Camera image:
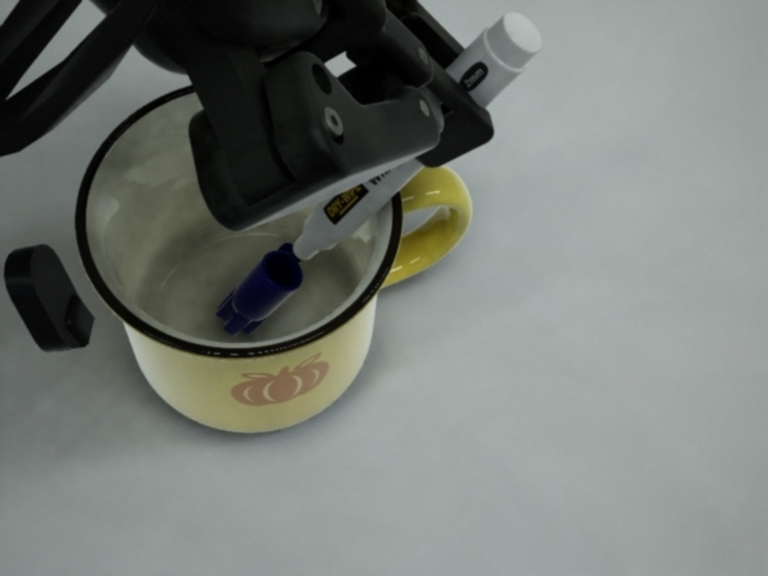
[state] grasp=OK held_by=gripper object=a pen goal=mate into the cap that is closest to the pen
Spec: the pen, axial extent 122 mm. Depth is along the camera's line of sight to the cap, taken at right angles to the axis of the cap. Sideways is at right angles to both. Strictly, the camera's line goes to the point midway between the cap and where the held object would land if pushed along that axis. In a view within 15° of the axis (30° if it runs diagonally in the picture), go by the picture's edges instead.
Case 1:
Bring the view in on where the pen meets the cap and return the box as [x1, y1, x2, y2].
[230, 220, 330, 320]
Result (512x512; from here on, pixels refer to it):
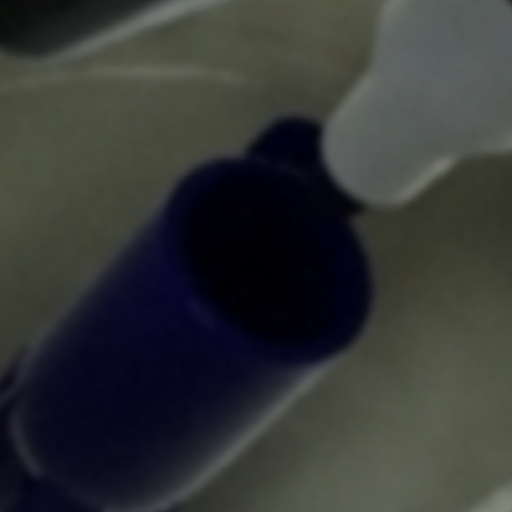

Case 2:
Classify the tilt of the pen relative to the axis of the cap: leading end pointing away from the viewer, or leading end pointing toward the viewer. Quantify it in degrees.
Away, 0.2 degrees

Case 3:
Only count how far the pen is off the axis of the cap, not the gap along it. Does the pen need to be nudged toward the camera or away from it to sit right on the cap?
Toward it
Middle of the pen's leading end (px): (315,212)
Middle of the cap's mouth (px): (270,257)
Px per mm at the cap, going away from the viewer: 11.4
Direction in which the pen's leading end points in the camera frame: [-0.54, 0.45, 0.71]
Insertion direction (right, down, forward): [-0.54, 0.46, 0.71]
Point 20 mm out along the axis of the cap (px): (418,109)
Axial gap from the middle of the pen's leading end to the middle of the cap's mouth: 3.2 mm
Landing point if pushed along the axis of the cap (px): (292,235)
